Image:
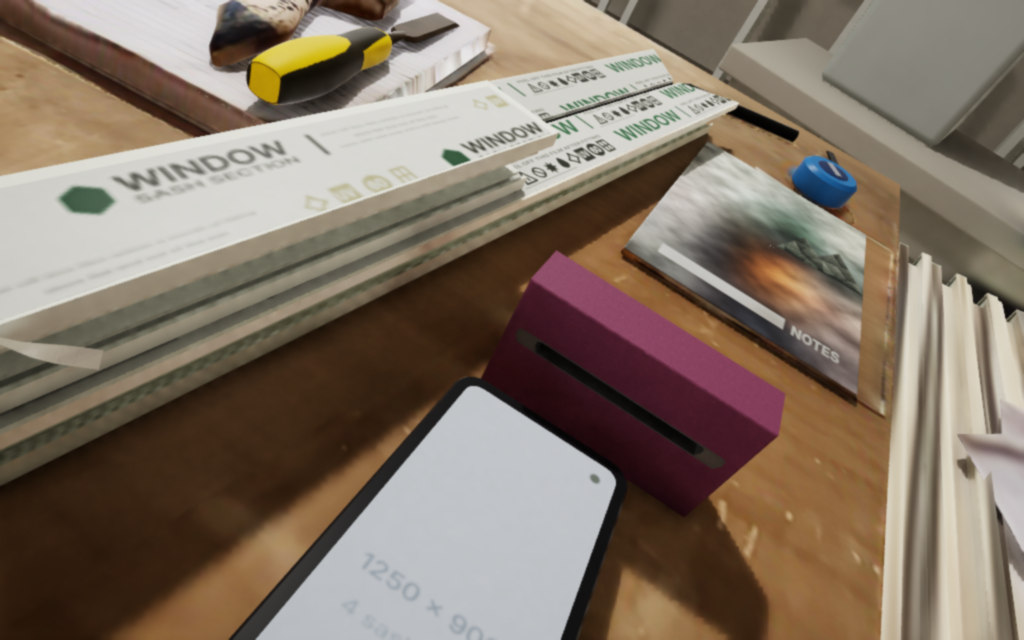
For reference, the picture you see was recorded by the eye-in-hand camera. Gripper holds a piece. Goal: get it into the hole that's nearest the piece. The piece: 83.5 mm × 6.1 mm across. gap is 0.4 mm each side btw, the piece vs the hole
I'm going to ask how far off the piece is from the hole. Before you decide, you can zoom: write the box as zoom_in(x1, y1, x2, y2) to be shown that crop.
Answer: zoom_in(320, 140, 820, 640)
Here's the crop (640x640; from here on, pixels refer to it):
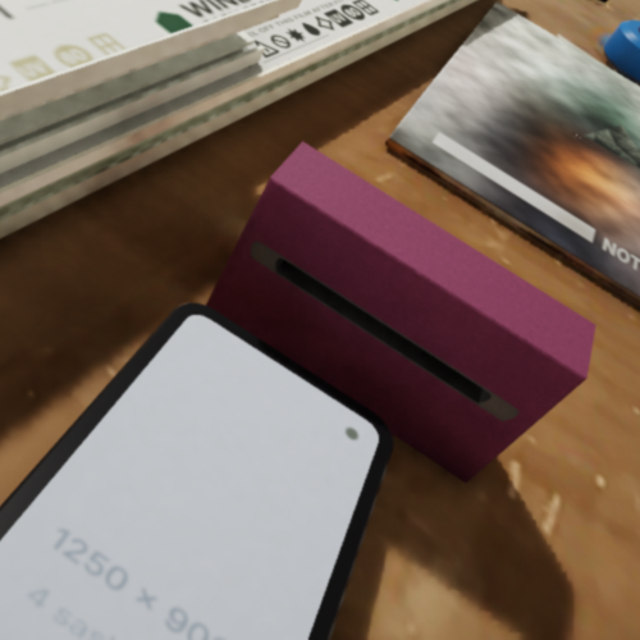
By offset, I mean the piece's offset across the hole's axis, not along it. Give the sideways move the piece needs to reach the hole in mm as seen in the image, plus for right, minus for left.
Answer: +20.5 mm
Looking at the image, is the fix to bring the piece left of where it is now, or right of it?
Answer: The fix is to bring it right.
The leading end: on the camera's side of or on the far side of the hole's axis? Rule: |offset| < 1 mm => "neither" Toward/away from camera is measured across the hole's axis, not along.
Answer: far side
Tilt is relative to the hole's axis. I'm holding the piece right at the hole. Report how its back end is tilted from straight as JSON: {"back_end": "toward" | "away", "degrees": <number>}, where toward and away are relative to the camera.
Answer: {"back_end": "toward", "degrees": 7}
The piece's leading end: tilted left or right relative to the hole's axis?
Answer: left
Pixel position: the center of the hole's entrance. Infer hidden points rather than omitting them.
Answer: [379, 330]
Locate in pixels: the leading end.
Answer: [289, 363]
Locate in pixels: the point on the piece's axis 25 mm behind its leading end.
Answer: [263, 409]
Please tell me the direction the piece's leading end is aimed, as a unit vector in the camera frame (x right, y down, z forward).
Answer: [0.37, -0.43, 0.82]
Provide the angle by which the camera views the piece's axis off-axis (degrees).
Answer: 41
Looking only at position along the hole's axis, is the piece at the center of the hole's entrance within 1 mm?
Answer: no
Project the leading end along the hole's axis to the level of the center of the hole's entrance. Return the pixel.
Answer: [312, 326]
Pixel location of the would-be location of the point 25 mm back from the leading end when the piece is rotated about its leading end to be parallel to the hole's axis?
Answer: [258, 414]
